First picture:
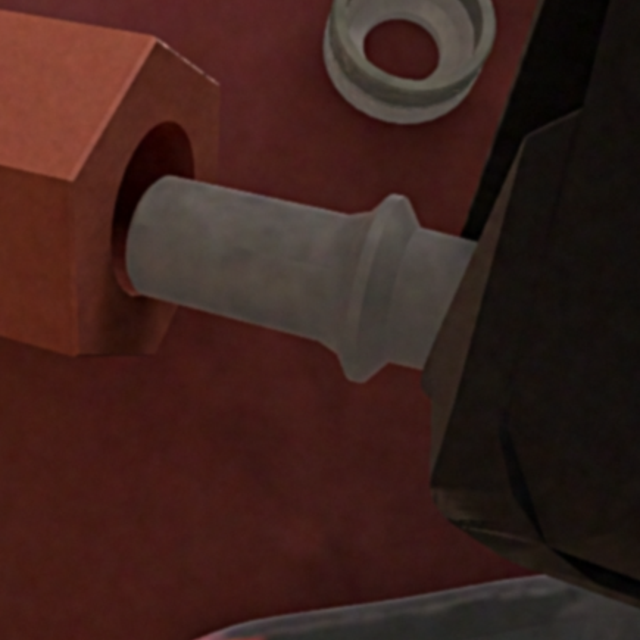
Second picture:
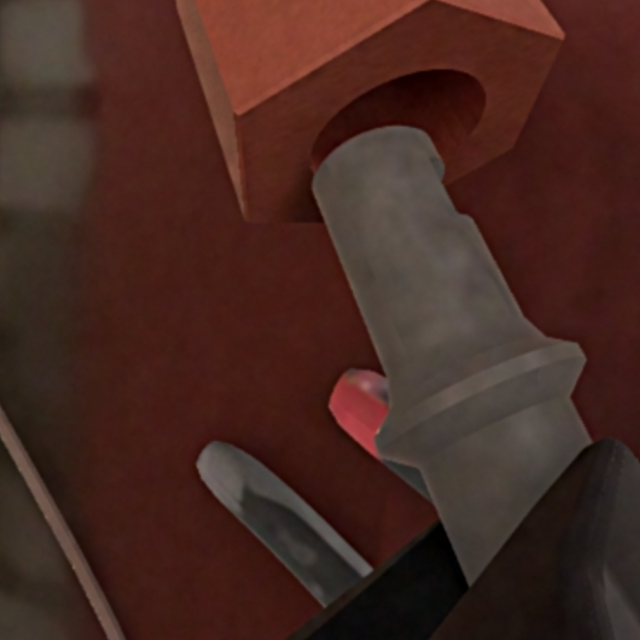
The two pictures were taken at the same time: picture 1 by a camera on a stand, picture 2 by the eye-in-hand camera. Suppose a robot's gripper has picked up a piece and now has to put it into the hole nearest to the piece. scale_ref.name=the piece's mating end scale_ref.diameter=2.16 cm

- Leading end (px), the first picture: (151, 234)
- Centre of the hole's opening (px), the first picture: (155, 209)
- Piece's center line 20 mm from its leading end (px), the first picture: (290, 267)
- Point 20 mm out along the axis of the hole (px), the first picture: (290, 240)
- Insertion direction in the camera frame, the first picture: [-0.93, -0.22, 0.31]
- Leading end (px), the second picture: (370, 161)
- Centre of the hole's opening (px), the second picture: (400, 134)
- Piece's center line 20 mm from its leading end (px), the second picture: (434, 301)
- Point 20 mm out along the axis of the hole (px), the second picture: (466, 269)
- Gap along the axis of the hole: 2 mm
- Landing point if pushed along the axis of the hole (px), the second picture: (364, 149)
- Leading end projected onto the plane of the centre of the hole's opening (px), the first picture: (138, 230)
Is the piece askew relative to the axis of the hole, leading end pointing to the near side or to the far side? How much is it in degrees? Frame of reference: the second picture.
0°
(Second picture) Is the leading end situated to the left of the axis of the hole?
Yes
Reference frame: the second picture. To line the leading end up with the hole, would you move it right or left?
Right
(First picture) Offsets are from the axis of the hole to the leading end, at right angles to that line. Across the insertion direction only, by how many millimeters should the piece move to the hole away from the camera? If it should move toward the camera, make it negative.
+4 mm
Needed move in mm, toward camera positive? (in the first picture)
-4 mm
